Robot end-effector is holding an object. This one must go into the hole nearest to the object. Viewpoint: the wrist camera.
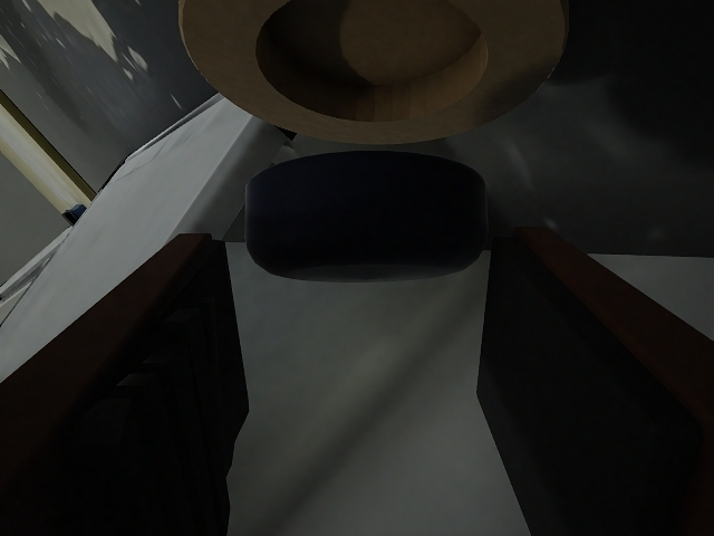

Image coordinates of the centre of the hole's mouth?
x=370, y=68
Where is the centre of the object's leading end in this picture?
x=364, y=190
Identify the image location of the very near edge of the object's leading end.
x=366, y=147
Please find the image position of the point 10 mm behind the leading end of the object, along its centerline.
x=366, y=258
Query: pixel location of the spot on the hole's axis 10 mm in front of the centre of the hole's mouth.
x=368, y=128
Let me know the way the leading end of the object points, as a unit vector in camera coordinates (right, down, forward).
[-0.02, -0.99, 0.12]
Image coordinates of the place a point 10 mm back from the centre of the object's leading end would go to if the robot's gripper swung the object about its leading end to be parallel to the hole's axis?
x=362, y=258
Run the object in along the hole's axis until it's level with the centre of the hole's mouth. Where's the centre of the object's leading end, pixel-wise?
x=370, y=61
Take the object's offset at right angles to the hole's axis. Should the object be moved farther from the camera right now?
Yes
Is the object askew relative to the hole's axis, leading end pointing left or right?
Left
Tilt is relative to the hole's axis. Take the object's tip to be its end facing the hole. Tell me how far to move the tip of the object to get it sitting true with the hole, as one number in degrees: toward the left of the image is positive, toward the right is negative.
-3.3°
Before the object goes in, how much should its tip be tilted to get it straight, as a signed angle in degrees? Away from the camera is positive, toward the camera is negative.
+3.0°
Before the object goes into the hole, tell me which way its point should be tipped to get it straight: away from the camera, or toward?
Away
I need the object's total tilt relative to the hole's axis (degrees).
4.4°
